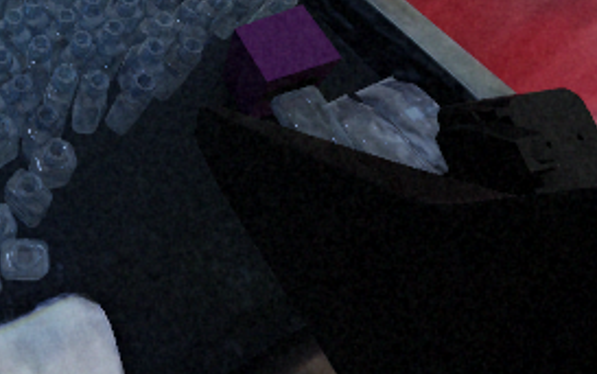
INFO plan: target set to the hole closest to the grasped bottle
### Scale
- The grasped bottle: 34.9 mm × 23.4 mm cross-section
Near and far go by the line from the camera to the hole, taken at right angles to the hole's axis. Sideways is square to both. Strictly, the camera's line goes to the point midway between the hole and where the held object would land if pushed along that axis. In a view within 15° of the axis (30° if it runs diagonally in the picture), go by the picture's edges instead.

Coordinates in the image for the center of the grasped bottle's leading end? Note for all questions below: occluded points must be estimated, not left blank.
(291, 94)

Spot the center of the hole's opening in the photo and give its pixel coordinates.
(290, 88)

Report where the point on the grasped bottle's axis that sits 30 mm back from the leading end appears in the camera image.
(312, 128)

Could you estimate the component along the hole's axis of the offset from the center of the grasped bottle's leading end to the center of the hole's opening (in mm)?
3.8 mm

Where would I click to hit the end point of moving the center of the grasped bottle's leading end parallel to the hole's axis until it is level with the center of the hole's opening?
(288, 90)

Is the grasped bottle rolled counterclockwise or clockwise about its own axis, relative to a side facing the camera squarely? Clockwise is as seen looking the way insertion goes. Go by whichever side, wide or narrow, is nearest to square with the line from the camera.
clockwise

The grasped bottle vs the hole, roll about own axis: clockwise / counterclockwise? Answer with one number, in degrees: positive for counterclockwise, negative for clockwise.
1

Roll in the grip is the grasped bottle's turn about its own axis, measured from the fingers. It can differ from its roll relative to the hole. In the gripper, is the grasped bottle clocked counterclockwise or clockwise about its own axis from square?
counterclockwise

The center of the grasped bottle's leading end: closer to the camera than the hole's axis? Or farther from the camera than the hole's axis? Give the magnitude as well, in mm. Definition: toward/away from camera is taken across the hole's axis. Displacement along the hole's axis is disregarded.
Can't tell exactly from this view: somewhere between 14.0 mm closer and 16.0 mm farther. I'd look again from closer, or from another side.

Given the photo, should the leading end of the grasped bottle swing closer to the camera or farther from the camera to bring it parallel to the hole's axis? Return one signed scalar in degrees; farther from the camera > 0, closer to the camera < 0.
-1
